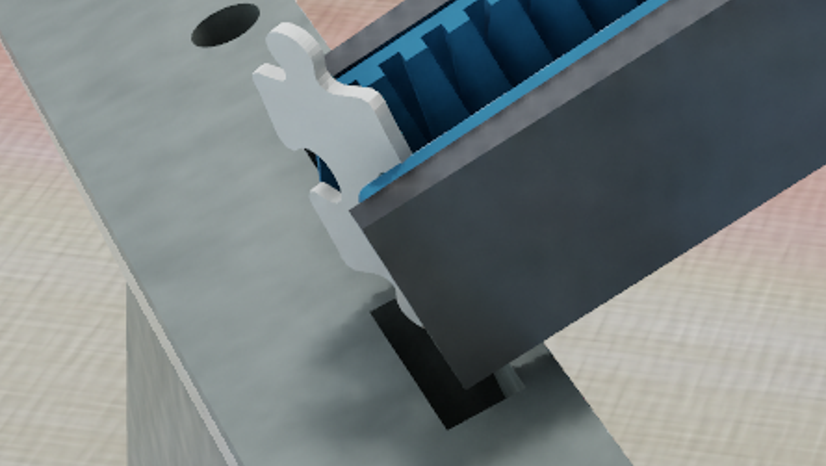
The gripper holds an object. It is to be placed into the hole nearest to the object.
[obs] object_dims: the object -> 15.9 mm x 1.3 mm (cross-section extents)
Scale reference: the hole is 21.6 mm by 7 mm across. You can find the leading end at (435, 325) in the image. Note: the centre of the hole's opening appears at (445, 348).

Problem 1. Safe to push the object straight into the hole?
Not yet. Roll the object 25 deg clockwise, as seen from its back end. Then slide it straight in.
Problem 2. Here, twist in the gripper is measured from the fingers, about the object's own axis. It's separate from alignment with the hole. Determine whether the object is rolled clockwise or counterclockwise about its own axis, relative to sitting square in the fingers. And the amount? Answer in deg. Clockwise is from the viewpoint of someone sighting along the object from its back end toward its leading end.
Counterclockwise, 25 deg
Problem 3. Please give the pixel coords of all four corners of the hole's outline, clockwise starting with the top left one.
(369, 312), (444, 271), (526, 387), (447, 430)
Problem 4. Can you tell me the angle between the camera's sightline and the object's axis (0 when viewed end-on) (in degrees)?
59 deg
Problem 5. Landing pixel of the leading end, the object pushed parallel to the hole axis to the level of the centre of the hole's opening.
(445, 346)
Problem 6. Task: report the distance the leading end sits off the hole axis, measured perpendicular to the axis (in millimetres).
0 mm
